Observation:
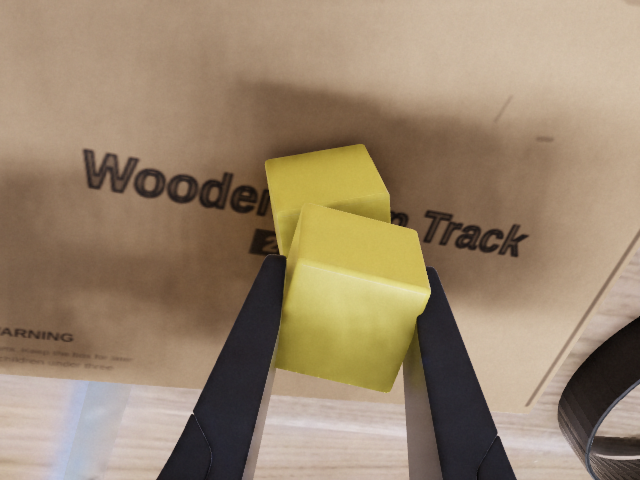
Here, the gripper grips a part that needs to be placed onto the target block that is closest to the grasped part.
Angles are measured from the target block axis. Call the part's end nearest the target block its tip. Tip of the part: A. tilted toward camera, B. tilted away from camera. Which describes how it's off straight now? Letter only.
B
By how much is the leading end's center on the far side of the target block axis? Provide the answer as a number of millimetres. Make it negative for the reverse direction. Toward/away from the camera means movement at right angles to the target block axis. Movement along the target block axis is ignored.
-0.4
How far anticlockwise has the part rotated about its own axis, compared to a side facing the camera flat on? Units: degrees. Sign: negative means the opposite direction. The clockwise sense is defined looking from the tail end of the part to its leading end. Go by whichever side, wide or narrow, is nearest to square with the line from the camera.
-18
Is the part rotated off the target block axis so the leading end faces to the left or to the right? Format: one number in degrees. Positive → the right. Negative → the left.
9
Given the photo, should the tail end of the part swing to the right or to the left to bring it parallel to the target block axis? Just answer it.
Right
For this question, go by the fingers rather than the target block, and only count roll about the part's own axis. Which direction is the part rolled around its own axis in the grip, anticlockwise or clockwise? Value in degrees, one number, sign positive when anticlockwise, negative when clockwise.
-11
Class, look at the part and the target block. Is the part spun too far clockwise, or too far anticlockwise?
clockwise
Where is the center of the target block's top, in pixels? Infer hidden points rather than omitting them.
[338, 250]
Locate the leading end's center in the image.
[344, 264]
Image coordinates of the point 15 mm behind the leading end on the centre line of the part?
[345, 301]
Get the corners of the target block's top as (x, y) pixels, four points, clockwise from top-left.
[276, 213], [391, 193], [394, 282], [290, 302]
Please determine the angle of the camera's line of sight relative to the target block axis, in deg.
38°
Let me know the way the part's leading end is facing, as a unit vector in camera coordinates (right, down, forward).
[0.02, -0.46, 0.89]
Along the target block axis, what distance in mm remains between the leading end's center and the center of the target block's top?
6.3 mm
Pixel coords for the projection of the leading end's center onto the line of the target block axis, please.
[344, 266]
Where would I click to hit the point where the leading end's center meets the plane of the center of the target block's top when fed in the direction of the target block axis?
[339, 248]
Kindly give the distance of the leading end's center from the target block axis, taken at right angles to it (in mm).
0.5 mm
